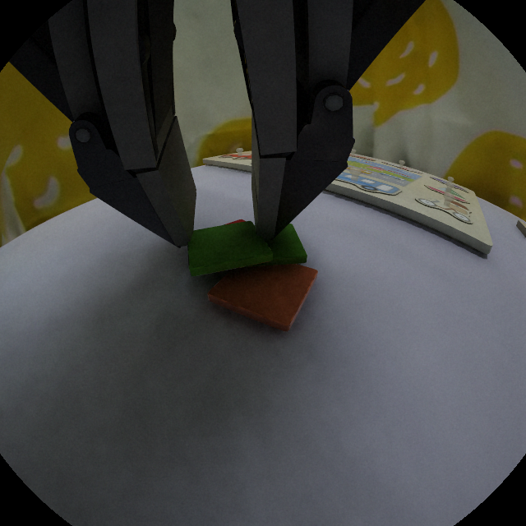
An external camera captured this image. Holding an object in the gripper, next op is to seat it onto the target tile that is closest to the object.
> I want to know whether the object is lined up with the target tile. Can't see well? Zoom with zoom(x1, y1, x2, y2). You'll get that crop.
zoom(110, 100, 380, 370)
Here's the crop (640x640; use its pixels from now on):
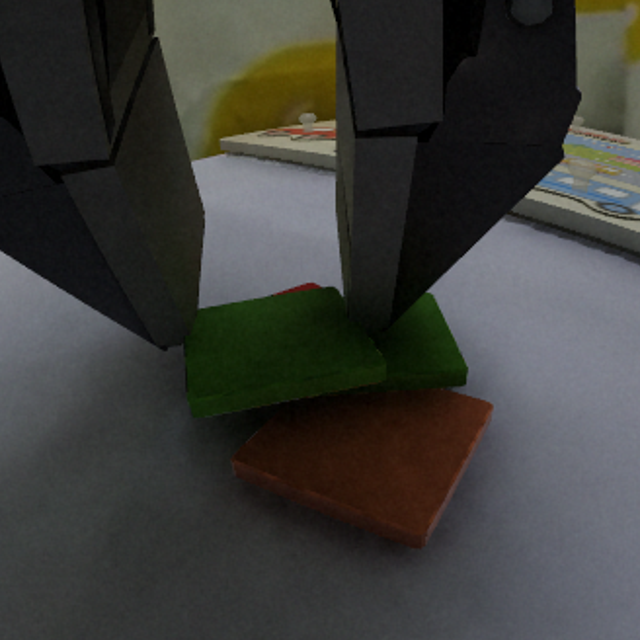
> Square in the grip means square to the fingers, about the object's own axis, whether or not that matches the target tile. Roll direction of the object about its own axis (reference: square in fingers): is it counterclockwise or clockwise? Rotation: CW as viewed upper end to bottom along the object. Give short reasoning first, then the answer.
Across its bottom, its midline runs from (187, 367) to (358, 335)
Square in the fingers, that would run from (189, 358) to (362, 344)
So it's rolled about 12° counterclockwise
=> Counterclockwise
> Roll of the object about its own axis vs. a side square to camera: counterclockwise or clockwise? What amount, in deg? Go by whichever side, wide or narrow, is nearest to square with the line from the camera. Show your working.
Across its bottom, its midline runs from (187, 367) to (358, 335)
Square to the camera, that would run from (188, 363) to (361, 340)
So it's rolled about 6° counterclockwise
=> Counterclockwise, 6°
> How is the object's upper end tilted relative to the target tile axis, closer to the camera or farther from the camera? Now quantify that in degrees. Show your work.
Bottom at (274, 351)
10 mm back along its center line: (266, 288)
If it were straight, that would be at (267, 288)
The difference has a component of 0.1 px closer to the camera
At about 3.04 px/mm, that's 0.1 / 3.04 = 0.0 mm
Its upper end leans asin(0.0 / 10) = 0° that way
=> 0°
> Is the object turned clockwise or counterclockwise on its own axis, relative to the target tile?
Counterclockwise
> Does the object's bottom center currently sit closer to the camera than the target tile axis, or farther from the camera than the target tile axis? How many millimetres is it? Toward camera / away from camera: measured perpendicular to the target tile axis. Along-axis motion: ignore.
Closer, 5.2 mm
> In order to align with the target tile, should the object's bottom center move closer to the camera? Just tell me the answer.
No
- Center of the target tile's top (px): (368, 329)
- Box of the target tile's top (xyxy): [281, 291, 471, 382]
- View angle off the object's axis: 59°
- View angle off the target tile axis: 61°
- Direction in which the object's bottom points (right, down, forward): [0.02, 0.82, 0.58]
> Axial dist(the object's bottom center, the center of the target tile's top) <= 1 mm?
Yes
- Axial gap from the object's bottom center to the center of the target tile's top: 0.3 mm
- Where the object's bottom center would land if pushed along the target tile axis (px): (274, 353)
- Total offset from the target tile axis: 15.1 mm
